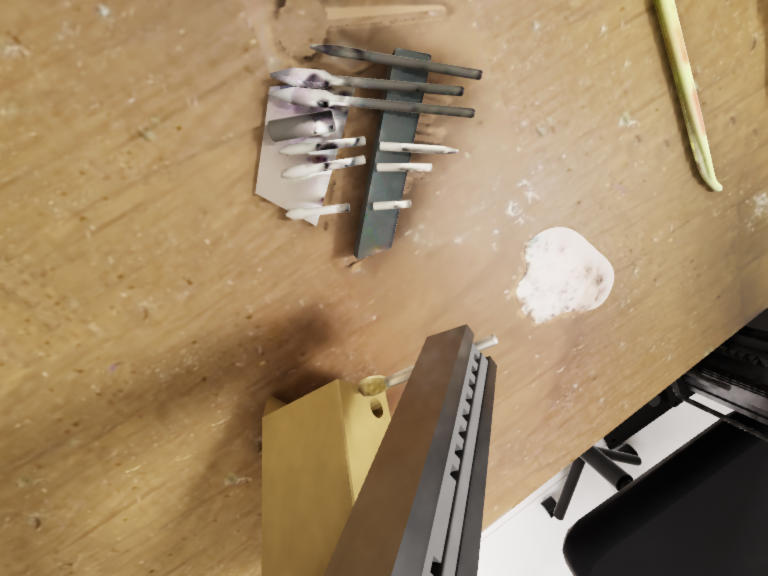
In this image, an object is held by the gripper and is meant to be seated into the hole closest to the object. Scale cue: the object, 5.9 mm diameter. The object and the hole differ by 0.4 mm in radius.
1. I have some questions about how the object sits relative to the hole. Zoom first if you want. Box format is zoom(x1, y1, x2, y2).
zoom(290, 320, 440, 470)
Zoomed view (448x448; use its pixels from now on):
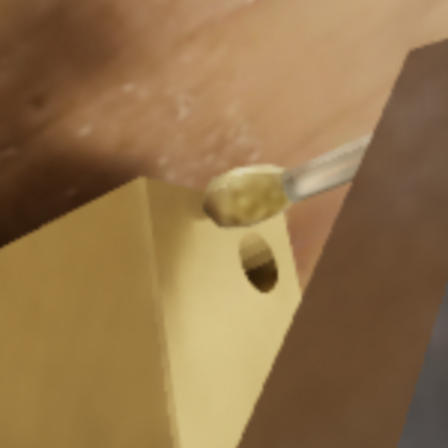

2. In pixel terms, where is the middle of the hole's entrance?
(258, 262)

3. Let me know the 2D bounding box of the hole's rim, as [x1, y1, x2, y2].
[239, 232, 277, 293]

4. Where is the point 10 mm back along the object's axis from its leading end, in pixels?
(284, 179)

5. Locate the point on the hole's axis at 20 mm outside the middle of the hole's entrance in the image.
(411, 194)

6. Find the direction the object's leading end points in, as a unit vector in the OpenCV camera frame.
[-0.77, 0.44, 0.46]

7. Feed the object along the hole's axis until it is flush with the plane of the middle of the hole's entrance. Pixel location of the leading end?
(198, 214)

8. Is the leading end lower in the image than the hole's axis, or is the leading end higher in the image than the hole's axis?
higher

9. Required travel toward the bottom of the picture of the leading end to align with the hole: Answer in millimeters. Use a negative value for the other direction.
+7

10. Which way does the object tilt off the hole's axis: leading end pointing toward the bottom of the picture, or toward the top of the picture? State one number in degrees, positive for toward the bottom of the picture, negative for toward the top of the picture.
-3

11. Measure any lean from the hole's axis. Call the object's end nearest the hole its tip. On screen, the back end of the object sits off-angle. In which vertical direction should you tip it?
Up

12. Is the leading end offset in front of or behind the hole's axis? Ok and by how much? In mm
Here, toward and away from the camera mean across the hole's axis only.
7 mm in front

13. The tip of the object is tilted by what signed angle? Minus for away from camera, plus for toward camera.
-4°

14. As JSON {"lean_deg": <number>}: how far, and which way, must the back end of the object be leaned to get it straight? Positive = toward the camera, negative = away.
{"lean_deg": -4}
